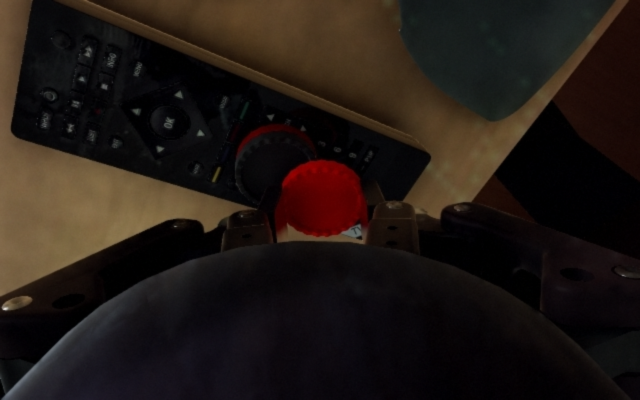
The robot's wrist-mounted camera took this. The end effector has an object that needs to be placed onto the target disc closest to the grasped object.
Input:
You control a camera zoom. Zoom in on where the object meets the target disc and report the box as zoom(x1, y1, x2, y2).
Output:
zoom(190, 50, 480, 340)
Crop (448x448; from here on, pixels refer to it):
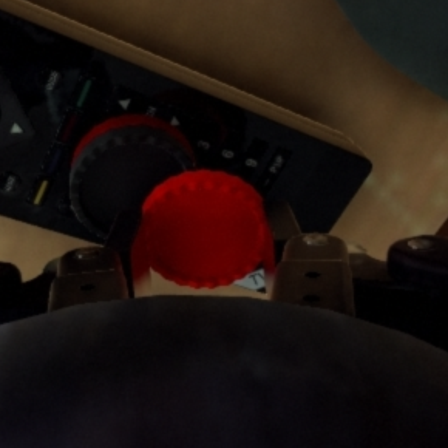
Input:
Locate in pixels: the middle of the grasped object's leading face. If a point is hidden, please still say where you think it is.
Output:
(203, 224)
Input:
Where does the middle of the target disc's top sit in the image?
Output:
(135, 193)
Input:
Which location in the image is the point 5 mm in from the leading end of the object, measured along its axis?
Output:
(204, 235)
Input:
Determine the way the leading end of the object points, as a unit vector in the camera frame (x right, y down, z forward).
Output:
[-0.02, -0.59, 0.81]
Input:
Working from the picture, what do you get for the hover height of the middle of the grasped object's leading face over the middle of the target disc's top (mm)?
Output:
7.9 mm
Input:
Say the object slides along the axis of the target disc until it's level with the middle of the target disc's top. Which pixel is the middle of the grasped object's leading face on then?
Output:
(198, 207)
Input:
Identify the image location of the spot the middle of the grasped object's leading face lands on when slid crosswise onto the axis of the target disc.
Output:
(138, 210)
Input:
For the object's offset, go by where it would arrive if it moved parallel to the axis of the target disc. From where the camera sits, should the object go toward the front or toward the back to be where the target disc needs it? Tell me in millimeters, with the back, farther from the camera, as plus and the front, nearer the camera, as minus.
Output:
-8.6 mm
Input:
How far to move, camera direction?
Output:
8.6 mm toward the camera.
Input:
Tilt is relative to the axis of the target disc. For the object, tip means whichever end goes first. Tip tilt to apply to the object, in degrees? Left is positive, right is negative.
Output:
+8.2°
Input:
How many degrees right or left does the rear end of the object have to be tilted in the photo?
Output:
8.2° right.
